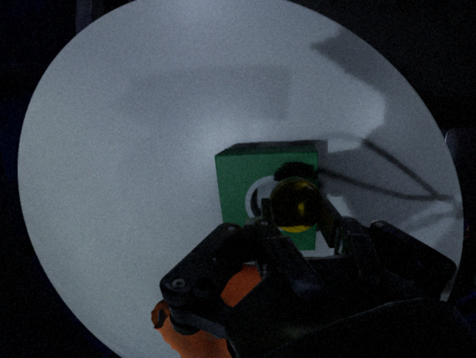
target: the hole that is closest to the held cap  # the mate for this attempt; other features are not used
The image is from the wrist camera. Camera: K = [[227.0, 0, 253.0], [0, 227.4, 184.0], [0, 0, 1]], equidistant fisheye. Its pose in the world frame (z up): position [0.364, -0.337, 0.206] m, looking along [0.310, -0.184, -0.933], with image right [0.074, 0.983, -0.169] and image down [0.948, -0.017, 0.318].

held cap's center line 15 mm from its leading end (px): (297, 208)
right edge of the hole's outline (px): (300, 207)

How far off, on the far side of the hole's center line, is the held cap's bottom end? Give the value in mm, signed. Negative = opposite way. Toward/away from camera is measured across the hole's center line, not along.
-8

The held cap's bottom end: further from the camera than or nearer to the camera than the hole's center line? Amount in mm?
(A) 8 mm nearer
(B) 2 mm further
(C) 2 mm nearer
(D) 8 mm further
A
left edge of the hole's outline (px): (250, 202)

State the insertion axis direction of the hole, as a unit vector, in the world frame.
[0.00, 0.00, -1.00]
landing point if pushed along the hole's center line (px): (294, 198)
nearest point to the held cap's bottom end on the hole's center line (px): (274, 208)
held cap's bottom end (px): (294, 201)

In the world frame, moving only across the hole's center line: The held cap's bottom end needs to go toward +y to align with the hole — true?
no
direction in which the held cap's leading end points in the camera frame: [0.03, -0.23, 0.97]

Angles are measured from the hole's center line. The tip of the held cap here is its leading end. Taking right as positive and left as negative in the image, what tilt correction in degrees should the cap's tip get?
7°
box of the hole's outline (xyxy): [250, 180, 300, 226]
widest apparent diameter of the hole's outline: 50 px
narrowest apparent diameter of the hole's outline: 46 px

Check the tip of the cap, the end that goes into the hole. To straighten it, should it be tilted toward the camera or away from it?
Toward the camera

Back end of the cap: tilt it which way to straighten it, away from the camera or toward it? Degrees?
Away from the camera, 6°
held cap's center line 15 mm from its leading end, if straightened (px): (294, 209)
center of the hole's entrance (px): (275, 204)
